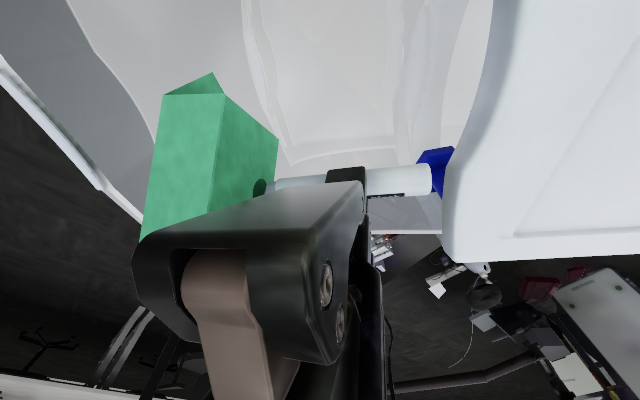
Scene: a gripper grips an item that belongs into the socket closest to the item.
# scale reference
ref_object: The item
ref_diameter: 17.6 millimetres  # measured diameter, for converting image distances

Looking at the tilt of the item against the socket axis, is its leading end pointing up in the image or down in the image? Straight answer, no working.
Down
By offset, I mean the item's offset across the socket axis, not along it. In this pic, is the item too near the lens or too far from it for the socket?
Too near
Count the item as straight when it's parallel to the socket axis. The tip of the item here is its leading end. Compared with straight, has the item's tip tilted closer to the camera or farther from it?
Farther from the camera.
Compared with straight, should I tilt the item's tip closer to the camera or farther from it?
Closer to the camera.
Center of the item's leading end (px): (264, 193)
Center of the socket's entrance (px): (260, 193)
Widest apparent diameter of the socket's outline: 30 px
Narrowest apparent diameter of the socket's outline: 15 px
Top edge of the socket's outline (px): (262, 178)
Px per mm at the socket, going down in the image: 1.4
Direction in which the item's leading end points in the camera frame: [-0.95, 0.07, 0.29]
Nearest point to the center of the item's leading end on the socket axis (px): (266, 193)
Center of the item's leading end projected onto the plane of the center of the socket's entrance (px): (259, 192)
